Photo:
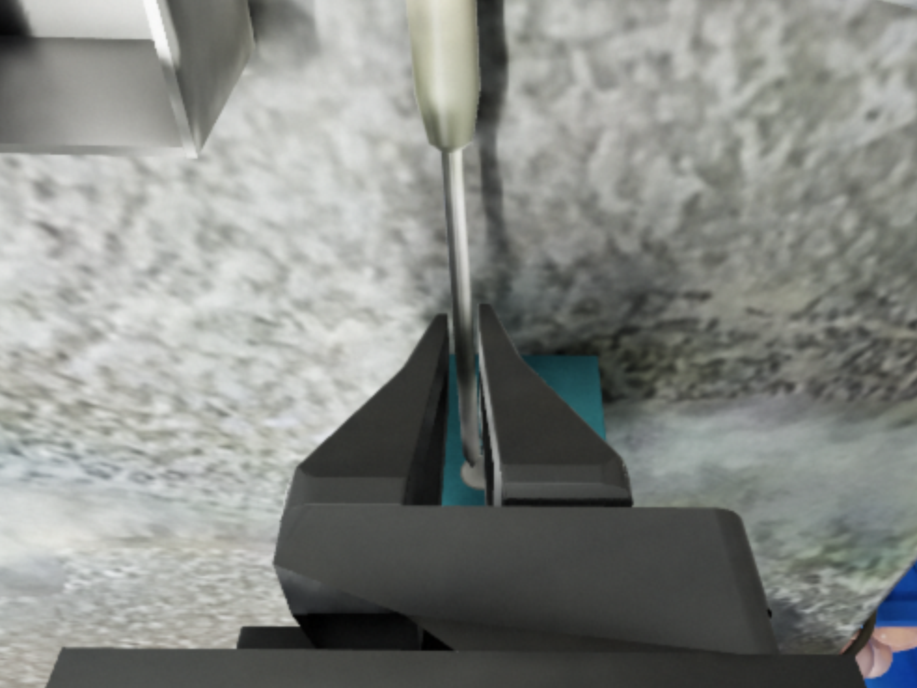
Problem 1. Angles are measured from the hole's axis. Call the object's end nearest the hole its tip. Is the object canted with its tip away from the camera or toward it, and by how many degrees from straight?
Tip toward the camera, 15°

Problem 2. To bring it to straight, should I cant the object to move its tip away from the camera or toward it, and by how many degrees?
Tip away from the camera, 15°

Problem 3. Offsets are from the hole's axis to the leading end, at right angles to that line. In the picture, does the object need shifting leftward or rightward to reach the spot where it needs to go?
It needs shifting rightward.
